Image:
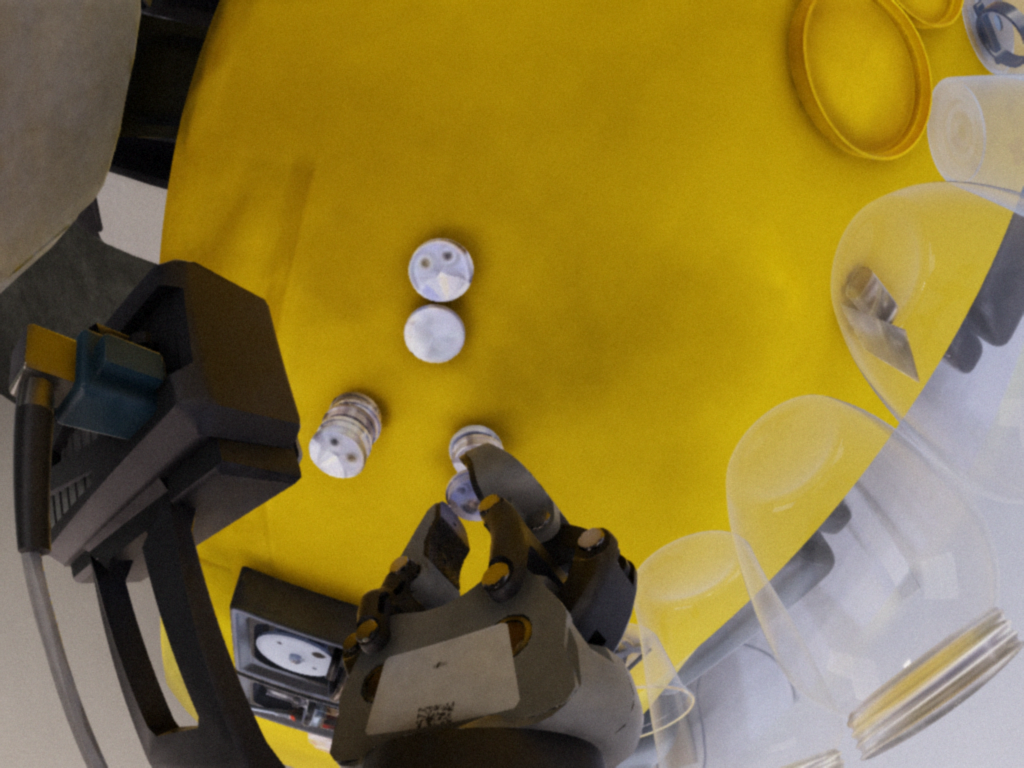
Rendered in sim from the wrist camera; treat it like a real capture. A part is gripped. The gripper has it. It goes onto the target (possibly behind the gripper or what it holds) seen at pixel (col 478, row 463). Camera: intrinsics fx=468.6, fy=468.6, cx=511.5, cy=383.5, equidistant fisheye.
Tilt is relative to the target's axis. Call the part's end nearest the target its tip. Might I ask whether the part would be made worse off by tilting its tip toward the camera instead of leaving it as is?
No
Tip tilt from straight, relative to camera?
5° away from the camera.
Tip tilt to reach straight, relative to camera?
5° toward the camera.
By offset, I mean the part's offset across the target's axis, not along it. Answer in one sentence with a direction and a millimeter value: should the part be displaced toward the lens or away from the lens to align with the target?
It should be displaced 1.6 mm away from the lens.
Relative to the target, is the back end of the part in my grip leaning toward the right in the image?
Yes
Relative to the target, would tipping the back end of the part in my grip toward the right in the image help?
No
